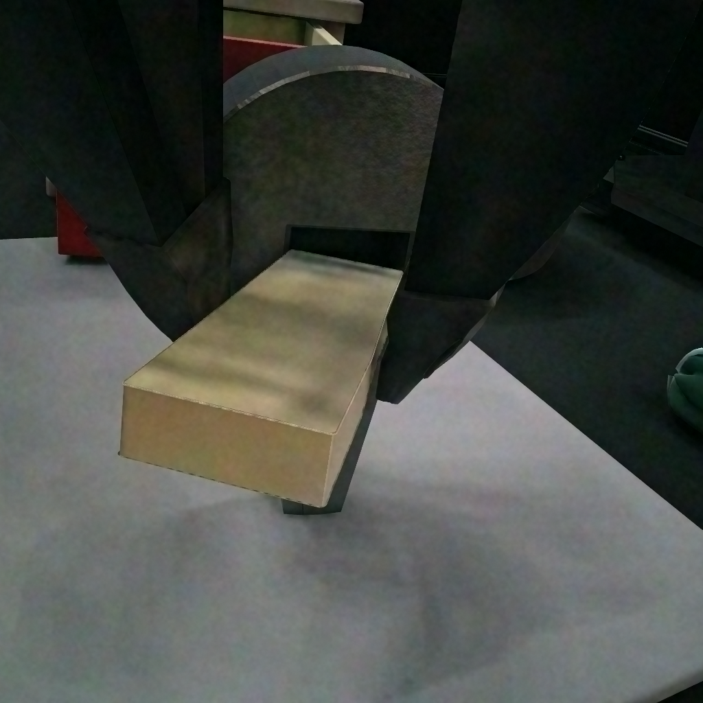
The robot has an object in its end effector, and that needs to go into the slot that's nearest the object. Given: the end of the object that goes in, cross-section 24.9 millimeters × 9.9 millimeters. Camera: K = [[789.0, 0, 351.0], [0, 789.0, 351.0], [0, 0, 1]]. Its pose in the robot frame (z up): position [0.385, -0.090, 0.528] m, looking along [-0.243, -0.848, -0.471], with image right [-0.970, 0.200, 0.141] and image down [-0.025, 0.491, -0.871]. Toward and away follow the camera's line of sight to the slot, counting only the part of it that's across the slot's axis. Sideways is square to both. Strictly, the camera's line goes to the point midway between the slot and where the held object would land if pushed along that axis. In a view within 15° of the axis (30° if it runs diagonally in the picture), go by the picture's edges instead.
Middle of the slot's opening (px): (348, 254)
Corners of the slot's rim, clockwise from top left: (290, 226), (410, 232), (402, 279), (286, 275)
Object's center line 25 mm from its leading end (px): (317, 316)
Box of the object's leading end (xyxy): [284, 248, 404, 315]
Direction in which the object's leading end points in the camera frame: [0.18, -0.33, 0.93]
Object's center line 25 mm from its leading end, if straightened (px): (369, 338)
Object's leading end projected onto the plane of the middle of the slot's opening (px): (338, 272)

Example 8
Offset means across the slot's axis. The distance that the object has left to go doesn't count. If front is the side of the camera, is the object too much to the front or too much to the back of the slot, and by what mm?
Too much to the back, 2.9 mm.

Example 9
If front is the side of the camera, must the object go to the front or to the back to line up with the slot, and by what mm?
To the front, 2.9 mm.

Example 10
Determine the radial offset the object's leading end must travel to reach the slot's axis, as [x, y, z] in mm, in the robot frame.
[-1.5, 0.0, 4.3]

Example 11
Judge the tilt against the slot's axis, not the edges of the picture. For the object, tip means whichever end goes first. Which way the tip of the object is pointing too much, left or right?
It points too much to the right.

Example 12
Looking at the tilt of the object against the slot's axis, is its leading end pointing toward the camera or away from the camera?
Away

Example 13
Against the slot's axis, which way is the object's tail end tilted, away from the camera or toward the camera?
Toward

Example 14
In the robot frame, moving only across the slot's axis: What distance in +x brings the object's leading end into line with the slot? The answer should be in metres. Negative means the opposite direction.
-0.0015

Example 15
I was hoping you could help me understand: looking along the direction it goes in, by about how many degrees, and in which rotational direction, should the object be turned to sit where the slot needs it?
2° counterclockwise

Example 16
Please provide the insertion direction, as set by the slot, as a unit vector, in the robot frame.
[0.00, -1.00, 0.00]
